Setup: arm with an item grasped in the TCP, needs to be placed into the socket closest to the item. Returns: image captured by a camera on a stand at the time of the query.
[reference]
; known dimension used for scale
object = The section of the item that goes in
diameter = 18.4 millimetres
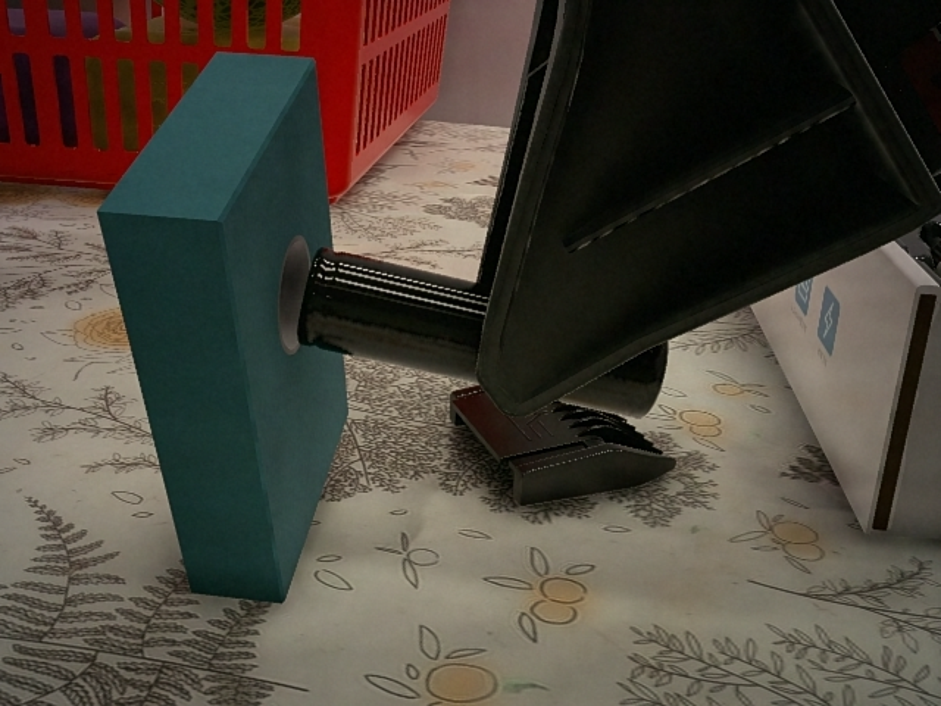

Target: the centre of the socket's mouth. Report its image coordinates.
(295, 295)

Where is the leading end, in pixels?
(306, 294)

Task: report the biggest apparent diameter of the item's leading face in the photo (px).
100 px

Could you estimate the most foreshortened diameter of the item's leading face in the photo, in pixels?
6 px

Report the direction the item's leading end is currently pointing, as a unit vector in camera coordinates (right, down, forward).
[-0.97, -0.22, -0.10]

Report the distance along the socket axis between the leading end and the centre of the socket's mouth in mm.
3.9 mm

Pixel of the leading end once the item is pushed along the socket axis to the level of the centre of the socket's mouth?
(285, 292)

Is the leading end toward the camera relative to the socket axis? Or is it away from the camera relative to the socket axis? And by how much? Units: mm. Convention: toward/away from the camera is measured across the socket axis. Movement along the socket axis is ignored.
toward, 6.8 mm

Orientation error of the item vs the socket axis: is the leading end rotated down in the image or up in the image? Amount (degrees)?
up, 8 degrees

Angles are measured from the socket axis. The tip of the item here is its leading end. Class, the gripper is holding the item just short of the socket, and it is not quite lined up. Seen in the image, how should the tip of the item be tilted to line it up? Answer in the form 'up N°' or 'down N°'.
down 8°

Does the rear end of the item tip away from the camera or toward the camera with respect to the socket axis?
away
